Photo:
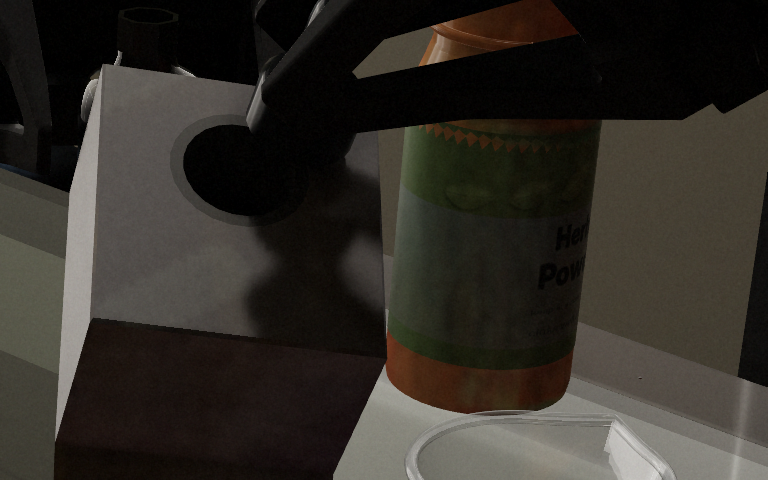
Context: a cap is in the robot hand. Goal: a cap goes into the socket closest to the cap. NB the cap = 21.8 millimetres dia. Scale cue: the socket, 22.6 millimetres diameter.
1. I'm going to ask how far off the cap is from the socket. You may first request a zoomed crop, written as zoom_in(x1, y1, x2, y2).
zoom_in(80, 0, 490, 410)
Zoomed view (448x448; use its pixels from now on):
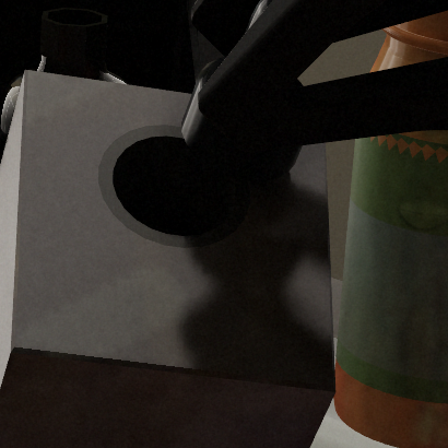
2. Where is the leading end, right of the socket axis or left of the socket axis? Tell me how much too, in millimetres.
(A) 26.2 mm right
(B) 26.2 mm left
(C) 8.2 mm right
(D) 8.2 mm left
C
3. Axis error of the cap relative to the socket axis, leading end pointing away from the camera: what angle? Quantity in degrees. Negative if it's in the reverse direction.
-9
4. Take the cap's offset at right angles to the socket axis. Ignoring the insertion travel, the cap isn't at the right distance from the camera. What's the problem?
It's too far from the camera.
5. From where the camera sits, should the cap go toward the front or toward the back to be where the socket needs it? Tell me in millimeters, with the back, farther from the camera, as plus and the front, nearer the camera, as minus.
-10.7 mm
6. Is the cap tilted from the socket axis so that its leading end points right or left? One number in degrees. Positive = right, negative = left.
-1
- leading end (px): [238, 142]
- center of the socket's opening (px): [174, 185]
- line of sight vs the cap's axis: 51 degrees
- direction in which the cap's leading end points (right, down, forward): [-0.31, 0.69, 0.66]
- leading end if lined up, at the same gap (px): [180, 169]
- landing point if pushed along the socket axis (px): [232, 158]
